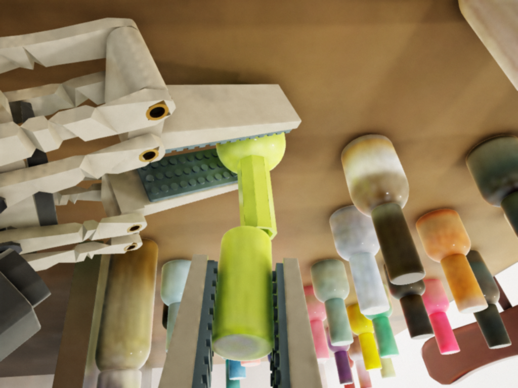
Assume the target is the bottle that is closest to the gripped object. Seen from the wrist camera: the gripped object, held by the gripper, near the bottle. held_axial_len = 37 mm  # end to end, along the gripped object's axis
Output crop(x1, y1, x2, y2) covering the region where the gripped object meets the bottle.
crop(130, 168, 350, 388)
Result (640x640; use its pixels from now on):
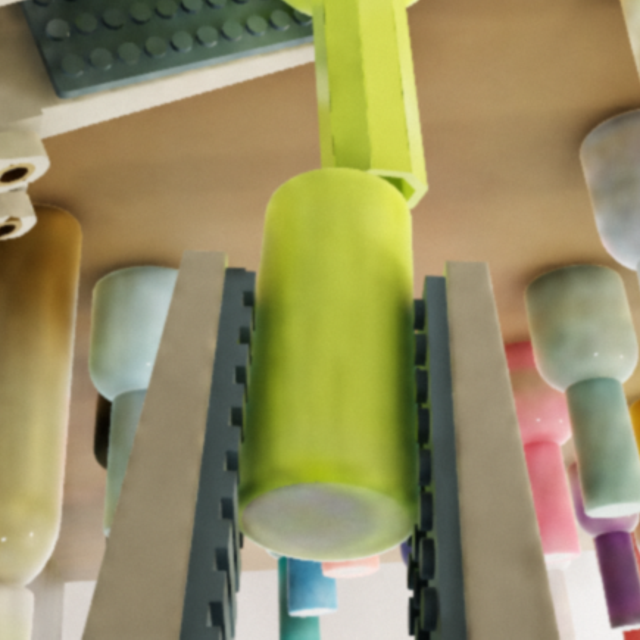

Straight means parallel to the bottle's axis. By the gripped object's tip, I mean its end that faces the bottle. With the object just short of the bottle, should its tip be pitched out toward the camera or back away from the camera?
Out toward the camera

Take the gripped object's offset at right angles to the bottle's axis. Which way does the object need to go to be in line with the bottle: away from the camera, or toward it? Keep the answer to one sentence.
It needs to go away from the camera.

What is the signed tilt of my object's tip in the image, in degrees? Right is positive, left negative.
5°

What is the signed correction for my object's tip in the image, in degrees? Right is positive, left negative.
-5°

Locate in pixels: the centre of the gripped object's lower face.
(338, 213)

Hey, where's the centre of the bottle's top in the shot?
(375, 194)

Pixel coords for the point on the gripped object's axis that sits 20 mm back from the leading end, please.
(332, 363)

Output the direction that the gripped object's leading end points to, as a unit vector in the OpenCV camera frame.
[0.01, -0.67, 0.74]

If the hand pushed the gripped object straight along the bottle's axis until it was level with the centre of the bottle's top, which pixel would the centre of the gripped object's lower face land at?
(335, 169)
